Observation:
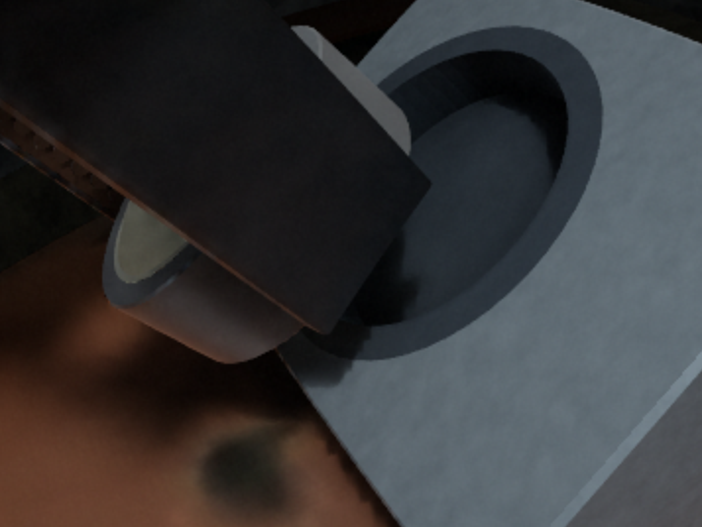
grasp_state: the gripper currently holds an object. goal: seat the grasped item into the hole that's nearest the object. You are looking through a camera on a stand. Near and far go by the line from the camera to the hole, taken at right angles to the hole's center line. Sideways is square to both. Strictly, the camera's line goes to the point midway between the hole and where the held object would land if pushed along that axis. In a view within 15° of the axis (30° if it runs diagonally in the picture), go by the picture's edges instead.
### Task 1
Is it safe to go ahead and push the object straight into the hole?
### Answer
Not yet. Tilt the object's back end 3° down in the image and 5° towards the camera, pivoting on its leading end. Shift the object 16.4 mm up in the image and 9.9 mm towards the camera. Then push it straight in.
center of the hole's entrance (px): x=421, y=176
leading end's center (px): x=291, y=222
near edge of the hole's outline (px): x=520, y=237
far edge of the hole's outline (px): x=349, y=134
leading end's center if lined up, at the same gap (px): x=390, y=151
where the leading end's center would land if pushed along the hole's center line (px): x=323, y=243
